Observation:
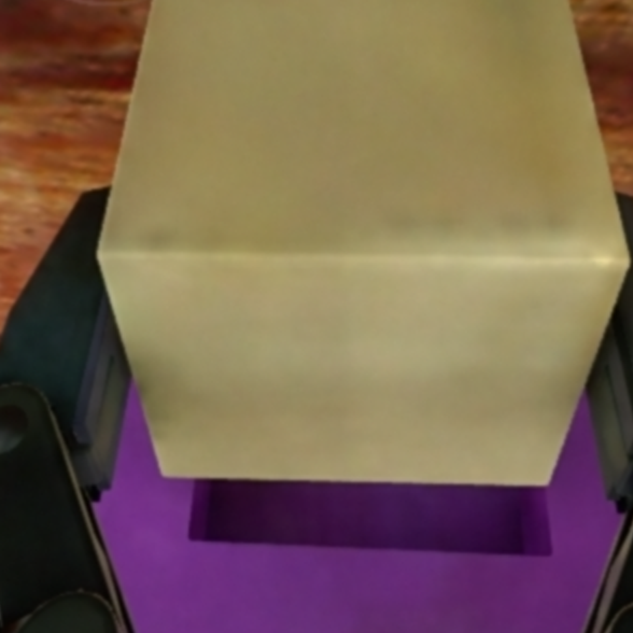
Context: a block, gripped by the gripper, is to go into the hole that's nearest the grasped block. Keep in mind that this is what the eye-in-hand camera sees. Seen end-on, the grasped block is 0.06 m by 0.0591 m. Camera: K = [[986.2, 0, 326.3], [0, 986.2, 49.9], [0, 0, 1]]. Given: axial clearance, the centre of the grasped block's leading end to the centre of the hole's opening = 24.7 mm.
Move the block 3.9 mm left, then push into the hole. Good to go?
No. That move goes the wrong way. Swing the block's rear end 3.0 degrees to the near side, pivoting on its leading end. Move the block 3.9 mm right. Then slide it straight in.

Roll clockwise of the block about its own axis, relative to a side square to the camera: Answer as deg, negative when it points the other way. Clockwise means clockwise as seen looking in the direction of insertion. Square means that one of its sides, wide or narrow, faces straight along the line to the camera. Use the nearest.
-1.5
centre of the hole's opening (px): (369, 375)
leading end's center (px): (353, 312)
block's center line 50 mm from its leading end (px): (359, 122)
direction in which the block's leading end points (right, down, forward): [0.00, 0.72, 0.70]
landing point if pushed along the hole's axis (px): (349, 374)
